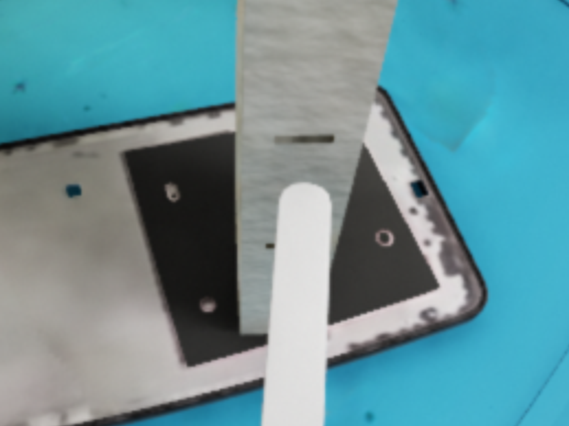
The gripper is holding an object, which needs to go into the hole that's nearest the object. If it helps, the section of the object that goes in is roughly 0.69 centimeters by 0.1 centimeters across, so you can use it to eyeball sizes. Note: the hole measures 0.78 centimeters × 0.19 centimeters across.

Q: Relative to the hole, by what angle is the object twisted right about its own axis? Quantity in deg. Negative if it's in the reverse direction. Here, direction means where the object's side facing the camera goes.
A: +1
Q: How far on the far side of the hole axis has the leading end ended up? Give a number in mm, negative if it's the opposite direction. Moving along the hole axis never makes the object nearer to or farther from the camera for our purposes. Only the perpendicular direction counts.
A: +4
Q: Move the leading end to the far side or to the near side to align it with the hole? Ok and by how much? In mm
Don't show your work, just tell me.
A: 4 mm to the near side
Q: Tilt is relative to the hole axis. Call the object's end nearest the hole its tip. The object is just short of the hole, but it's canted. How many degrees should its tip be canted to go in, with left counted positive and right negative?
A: +7°
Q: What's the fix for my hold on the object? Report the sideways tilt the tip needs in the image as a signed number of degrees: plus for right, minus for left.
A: -7°
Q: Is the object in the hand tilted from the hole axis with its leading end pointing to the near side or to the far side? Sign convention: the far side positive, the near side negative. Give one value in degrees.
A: -1
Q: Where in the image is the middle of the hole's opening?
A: [304, 139]
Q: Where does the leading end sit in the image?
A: [305, 184]
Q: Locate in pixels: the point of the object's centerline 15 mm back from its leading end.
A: [300, 291]
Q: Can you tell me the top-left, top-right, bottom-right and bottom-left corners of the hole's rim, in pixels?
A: [274, 135], [334, 134], [333, 143], [273, 144]
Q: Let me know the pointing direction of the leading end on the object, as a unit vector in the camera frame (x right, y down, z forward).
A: [0.05, -0.81, 0.58]
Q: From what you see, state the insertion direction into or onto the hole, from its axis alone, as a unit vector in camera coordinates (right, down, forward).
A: [-0.06, -0.79, 0.61]
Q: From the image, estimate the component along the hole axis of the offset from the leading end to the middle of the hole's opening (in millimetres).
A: 4
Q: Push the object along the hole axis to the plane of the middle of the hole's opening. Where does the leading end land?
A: [303, 155]
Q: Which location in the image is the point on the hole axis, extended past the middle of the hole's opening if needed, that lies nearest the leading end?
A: [306, 168]
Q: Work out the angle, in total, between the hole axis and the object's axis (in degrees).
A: 7
